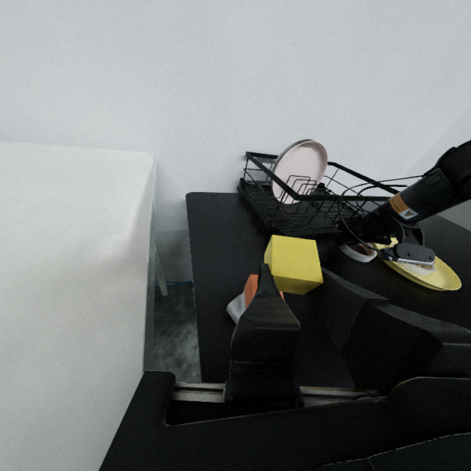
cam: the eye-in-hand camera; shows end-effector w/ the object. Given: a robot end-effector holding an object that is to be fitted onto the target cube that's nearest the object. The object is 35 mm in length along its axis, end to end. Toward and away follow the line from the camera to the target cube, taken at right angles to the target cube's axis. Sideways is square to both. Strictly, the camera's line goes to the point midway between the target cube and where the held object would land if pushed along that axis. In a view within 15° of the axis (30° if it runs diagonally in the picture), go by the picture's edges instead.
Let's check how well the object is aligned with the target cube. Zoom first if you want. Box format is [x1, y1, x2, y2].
[220, 220, 330, 330]
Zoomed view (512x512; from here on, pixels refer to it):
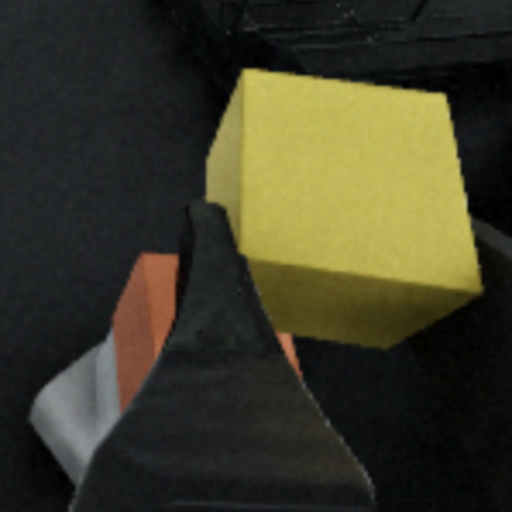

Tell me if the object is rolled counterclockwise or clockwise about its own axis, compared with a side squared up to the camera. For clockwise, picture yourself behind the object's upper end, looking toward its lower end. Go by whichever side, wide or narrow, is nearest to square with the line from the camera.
Counterclockwise

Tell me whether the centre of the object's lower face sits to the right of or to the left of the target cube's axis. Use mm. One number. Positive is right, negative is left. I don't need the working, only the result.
3
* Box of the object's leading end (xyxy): [199, 159, 388, 350]
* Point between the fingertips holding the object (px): [307, 251]

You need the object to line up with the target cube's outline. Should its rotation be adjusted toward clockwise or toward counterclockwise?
It should be adjusted toward counterclockwise.

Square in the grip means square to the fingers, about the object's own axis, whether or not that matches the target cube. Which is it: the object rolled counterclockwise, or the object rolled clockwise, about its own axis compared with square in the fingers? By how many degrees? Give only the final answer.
7 degrees clockwise
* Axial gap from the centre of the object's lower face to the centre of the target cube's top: 36 mm
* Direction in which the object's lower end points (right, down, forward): [0.00, 0.57, 0.82]
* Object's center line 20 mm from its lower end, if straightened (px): [333, 186]
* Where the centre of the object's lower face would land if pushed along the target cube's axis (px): [230, 329]

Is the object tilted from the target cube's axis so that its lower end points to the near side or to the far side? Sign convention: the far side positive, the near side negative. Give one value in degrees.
15
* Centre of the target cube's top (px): [219, 320]
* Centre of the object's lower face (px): [289, 247]
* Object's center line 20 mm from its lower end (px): [320, 206]
